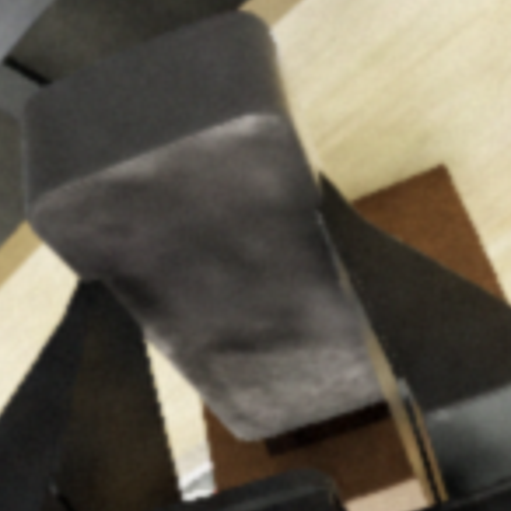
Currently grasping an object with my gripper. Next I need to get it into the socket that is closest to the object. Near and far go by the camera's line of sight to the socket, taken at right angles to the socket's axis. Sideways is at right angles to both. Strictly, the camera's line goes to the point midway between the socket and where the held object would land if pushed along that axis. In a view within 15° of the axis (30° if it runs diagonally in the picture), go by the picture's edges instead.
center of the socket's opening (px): x=340, y=386
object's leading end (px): x=314, y=378
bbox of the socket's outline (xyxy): [251, 315, 430, 454]
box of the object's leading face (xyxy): [238, 318, 384, 438]
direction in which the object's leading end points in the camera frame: [0.24, 0.54, 0.81]
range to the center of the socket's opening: 24.1 cm
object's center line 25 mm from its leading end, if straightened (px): x=284, y=341
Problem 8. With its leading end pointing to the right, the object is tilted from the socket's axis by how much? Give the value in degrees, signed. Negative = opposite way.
-3
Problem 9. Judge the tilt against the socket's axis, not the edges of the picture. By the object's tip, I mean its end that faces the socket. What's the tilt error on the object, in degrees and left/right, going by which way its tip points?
3° left
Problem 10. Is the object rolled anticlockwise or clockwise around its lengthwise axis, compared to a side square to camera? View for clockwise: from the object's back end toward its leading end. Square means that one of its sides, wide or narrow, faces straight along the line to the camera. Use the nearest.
clockwise
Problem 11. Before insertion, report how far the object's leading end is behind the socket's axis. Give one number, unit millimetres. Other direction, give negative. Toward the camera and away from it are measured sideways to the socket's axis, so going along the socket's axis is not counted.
5.4
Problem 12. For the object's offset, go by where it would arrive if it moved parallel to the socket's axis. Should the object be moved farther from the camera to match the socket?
No
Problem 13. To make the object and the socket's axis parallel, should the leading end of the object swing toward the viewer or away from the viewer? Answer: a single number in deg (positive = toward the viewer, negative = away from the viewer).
5
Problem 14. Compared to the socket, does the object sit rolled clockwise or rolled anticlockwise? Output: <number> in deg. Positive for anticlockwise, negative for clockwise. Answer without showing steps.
1
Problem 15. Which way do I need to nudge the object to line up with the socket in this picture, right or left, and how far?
Right, 4.7 mm
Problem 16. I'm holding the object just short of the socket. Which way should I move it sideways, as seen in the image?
Right.
